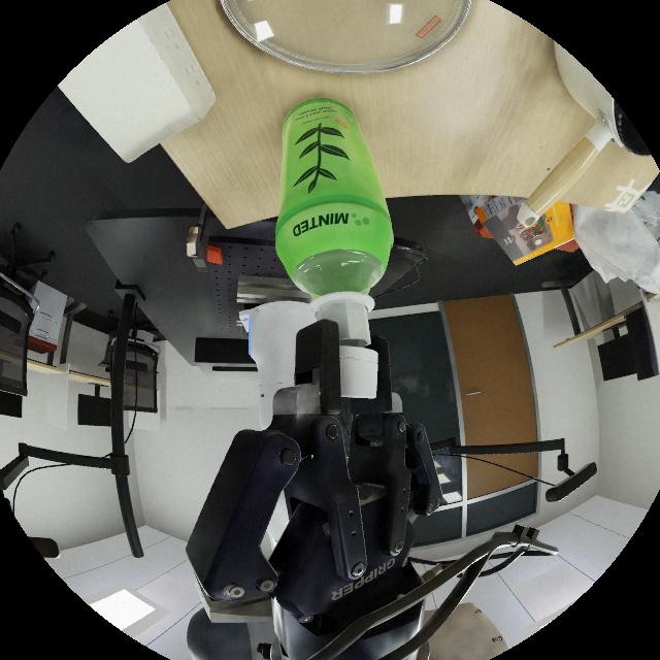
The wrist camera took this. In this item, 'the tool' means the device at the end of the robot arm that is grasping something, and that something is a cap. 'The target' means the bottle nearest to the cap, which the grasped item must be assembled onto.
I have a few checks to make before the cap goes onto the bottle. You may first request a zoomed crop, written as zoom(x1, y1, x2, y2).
zoom(300, 300, 410, 410)
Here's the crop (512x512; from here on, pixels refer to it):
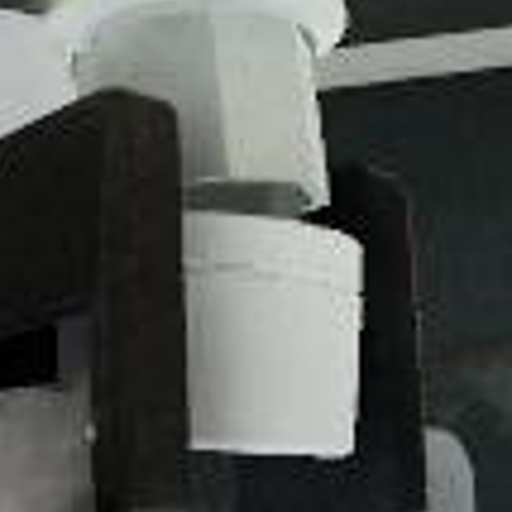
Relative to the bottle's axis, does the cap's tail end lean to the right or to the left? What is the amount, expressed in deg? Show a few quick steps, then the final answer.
Leading end at (210, 239)
20 mm back along its center line: (199, 442)
If it were straight, that would be at (229, 441)
The difference has a component of 30.3 px to the left
At about 10.42 px/mm, that's 30.3 / 10.42 = 2.9 mm
Its tail end leans asin(2.9 / 20) = 8° that way, so its leading end points to the right
Final answer: Left, 8 deg
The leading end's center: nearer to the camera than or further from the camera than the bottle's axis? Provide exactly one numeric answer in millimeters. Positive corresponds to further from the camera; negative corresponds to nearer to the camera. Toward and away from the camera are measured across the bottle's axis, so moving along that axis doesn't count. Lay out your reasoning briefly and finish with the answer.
Leading end at (210, 239), bottle at (209, 210)
Gap along the axis ≈ 2.9 mm
Pushed straight on, it lands at (207, 210)
Its miss has a component of 0.3 px further from the camera
Scale that way ≈ 2.41 px/mm
Offset = 0.3 / 2.41 = 0.1 mm
Final answer: +0.1
